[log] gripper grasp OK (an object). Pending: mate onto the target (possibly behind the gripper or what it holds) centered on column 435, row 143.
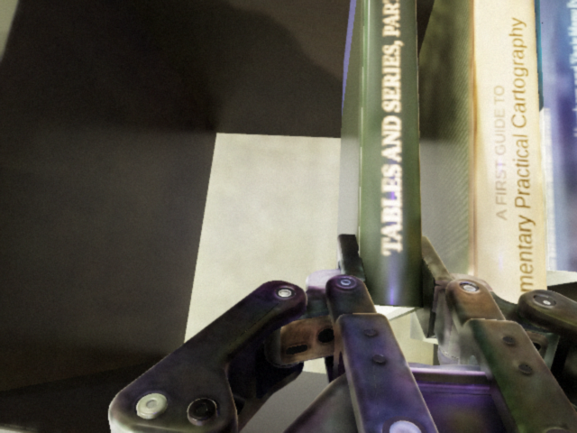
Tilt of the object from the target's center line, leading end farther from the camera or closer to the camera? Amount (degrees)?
4.3° farther

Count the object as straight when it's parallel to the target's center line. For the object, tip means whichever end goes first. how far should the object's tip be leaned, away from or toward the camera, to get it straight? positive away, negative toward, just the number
-4.3°

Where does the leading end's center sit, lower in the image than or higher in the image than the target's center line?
Higher

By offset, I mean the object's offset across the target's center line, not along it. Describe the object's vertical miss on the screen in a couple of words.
Too far up

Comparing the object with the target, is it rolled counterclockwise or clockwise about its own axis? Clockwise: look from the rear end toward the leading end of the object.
Counterclockwise

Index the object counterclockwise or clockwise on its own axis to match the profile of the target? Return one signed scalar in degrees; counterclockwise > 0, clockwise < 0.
-3.9

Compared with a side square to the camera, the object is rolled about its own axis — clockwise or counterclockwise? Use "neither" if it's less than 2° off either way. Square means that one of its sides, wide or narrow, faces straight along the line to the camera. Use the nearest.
Counterclockwise

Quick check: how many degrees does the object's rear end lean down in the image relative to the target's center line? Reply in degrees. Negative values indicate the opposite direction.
+0.2

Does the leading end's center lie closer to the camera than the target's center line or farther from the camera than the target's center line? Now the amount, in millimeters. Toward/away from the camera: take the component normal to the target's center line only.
Unclear from this view: probably between 27 mm closer and 12 mm closer. I'd look again from closer, or from another side.

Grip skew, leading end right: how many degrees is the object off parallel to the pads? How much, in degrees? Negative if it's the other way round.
+87.6
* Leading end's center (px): (383, 127)
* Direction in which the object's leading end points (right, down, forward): [1.00, 0.05, -0.07]
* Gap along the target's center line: 34 mm
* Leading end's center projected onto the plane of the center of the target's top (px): (442, 130)
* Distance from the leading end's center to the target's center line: 18 mm
